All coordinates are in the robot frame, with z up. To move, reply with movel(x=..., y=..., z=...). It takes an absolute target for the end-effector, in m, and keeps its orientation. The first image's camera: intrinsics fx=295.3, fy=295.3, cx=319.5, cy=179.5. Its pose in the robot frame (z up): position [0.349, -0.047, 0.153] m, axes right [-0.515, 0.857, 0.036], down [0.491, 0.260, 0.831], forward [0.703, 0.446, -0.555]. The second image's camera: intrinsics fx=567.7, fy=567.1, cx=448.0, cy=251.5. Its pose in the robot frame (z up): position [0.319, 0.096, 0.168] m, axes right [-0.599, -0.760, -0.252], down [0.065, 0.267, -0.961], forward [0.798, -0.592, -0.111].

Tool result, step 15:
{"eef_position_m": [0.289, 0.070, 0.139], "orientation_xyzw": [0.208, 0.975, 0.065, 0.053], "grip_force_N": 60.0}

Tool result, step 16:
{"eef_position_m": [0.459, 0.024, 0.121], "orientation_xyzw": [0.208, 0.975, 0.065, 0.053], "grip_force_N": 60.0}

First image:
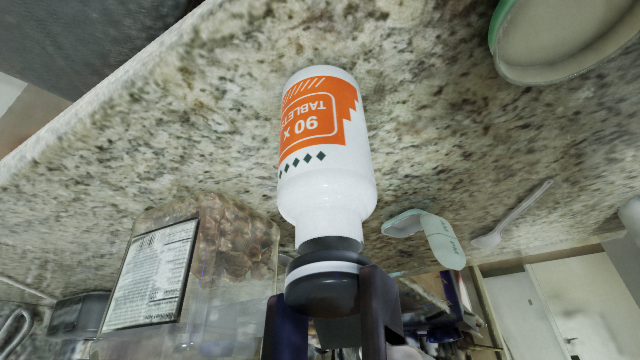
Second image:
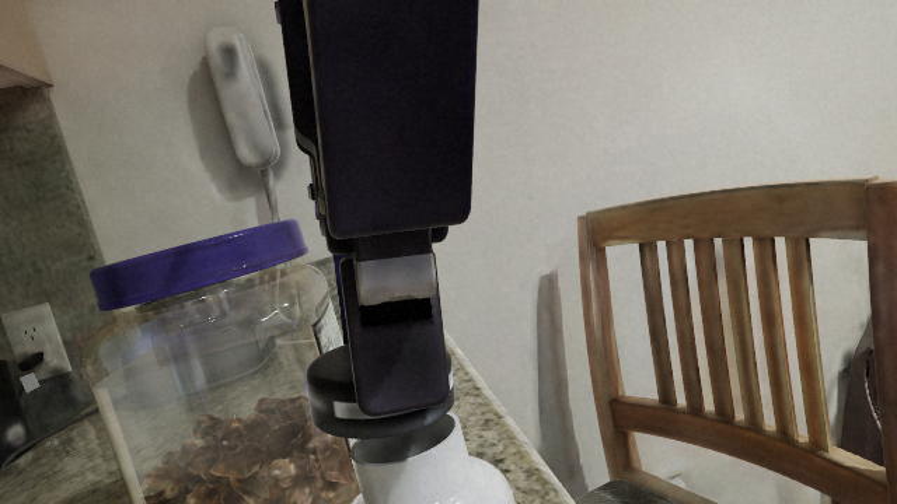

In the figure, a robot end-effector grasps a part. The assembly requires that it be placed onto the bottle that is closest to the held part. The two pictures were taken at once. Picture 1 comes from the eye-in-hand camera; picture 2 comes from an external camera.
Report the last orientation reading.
[0.208, 0.975, 0.065, 0.053]
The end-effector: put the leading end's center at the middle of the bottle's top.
movel(x=0.455, y=0.022, z=0.112)
